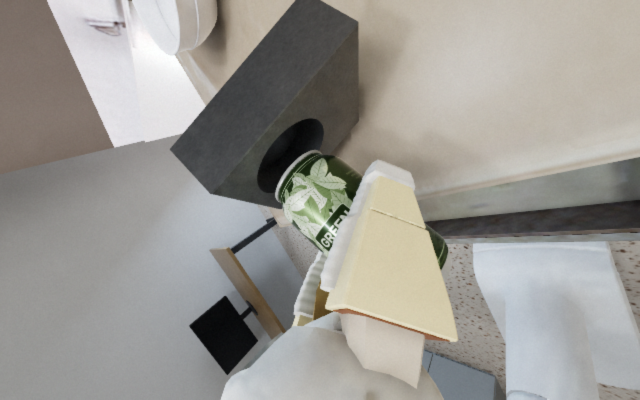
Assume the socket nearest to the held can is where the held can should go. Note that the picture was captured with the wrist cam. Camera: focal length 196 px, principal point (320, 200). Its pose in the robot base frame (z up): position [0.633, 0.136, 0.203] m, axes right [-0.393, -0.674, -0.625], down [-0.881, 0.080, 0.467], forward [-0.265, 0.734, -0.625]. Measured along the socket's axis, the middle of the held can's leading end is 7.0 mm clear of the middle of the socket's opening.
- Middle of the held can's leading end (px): (299, 176)
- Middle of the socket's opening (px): (293, 159)
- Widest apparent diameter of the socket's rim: 90 px
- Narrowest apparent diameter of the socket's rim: 43 px
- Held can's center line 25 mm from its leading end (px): (320, 195)
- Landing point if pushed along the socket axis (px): (293, 171)
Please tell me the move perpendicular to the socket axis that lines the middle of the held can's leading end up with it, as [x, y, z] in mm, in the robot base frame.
[9.6, -12.5, 4.2]
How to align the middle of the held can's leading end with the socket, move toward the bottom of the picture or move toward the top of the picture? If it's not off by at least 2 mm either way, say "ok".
Up
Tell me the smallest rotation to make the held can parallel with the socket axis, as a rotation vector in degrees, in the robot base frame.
[-1, 1, 0]
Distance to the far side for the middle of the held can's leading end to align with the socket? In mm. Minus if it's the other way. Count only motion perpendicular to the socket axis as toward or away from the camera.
-14.5
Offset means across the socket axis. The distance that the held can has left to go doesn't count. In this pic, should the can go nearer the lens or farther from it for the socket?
Nearer
